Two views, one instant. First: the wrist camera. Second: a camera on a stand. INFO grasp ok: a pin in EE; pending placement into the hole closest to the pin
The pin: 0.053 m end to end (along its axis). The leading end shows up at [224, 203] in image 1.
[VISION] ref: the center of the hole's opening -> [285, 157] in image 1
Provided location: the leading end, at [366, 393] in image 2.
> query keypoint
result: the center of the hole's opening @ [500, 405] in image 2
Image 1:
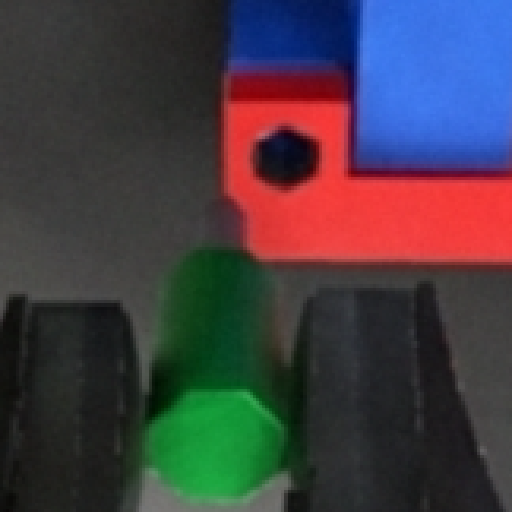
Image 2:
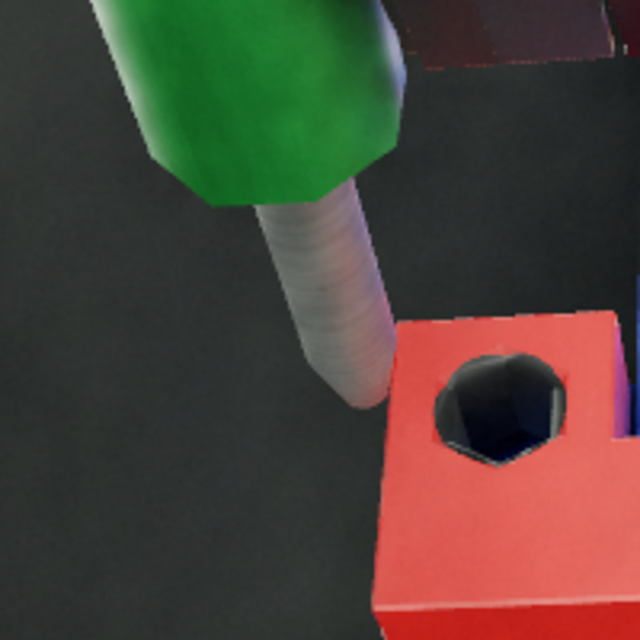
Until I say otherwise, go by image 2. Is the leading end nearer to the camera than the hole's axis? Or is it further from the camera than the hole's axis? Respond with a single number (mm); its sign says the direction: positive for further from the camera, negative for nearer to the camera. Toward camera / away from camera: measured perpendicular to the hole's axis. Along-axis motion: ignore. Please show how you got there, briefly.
Image 2: leading end at [366, 393], hole at [500, 405]
Image 1: leading end at [224, 203], hole at [285, 157]
Let g be the gap along the axis, d the offset away from image 2's camera, and s the offset to the right in image 2
s ≈ -8.4 mm
In image 2 it looks 3.0 mm out along the axis: 0.6 g + 0.8 d + 0.04 s = 3.0
In image 1 it looks 5.7 mm out along the axis: 0.48 g - 0.84 d - 0.24 s = 5.7
Solving: g = 6.5 mm, d = -0.7 mm
=> -0.7
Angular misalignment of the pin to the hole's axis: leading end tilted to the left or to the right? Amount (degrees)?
Left, 2 degrees
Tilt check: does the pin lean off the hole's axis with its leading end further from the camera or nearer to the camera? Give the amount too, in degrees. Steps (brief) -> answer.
Leading end at [366, 393]
30 mm back along its center line: [257, 43]
If it were straight, that would be at [248, 69]
The difference has a component of 23.7 px further from the camera
At about 13.09 px/mm, that's 23.7 / 13.09 = 1.8 mm
Its rear end leans asin(1.8 / 30) = 3° that way, so its leading end points nearer to the camera
=> Nearer, 3 degrees
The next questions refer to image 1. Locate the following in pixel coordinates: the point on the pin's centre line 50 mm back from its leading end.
[216, 430]
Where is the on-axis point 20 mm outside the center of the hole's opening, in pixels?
[287, 238]
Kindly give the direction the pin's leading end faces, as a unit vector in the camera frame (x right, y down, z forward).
[0.07, -0.48, 0.88]
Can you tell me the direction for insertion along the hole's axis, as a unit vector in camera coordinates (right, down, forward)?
[0.07, -0.53, 0.84]
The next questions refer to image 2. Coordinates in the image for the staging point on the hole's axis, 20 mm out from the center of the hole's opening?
[449, 216]
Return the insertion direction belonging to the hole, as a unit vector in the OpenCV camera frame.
[0.10, 0.49, 0.87]
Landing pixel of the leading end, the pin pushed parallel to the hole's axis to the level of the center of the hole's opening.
[386, 448]
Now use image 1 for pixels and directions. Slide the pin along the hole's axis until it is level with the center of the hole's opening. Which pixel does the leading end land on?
[225, 178]
